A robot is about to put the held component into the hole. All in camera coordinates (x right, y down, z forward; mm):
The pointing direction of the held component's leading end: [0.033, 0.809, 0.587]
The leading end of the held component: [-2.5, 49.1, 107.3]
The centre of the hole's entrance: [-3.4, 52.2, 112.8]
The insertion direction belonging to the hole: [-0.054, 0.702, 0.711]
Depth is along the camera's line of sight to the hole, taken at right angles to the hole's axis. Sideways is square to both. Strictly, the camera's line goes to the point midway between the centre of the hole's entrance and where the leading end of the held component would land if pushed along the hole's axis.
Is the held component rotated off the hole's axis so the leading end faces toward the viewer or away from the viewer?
toward
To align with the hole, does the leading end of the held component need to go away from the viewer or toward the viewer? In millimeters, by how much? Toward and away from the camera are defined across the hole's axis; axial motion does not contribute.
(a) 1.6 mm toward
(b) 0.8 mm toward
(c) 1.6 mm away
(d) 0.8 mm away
c
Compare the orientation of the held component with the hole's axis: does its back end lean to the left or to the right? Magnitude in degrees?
left, 6 deg
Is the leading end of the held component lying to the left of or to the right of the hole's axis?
right
